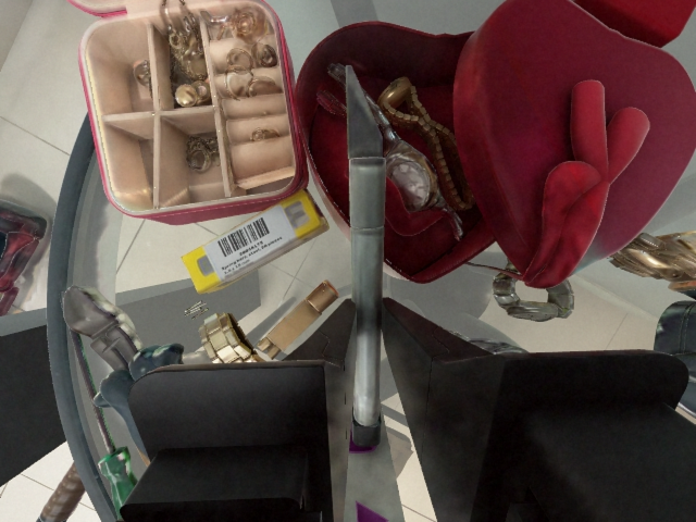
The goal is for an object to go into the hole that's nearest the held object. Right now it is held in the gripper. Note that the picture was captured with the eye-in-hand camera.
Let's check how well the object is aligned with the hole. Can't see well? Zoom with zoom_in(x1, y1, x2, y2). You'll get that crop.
zoom_in(290, 360, 430, 500)
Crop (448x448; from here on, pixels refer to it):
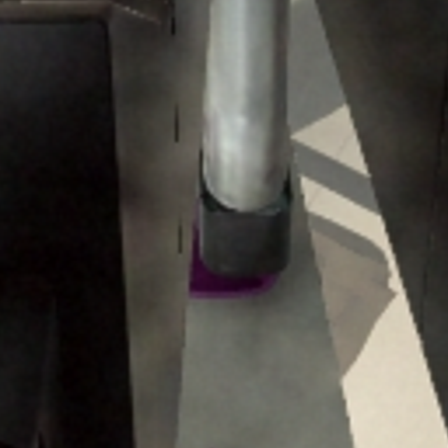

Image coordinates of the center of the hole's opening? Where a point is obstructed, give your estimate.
[222, 243]

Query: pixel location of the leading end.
[244, 238]

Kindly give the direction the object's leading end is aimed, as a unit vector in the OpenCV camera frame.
[0.02, 0.94, 0.33]

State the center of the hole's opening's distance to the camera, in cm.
16.1 cm

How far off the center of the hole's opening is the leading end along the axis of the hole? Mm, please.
1.8 mm

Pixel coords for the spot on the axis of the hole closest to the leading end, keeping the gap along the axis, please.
[222, 235]

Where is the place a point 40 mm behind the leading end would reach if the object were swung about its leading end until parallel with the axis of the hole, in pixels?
[239, 46]

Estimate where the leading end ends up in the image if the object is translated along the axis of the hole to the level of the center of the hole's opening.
[244, 245]

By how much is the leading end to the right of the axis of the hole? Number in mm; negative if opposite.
3.6

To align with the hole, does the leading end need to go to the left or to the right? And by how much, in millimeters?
Left, 3.6 mm

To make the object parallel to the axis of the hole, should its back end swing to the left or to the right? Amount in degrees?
Left, 1°
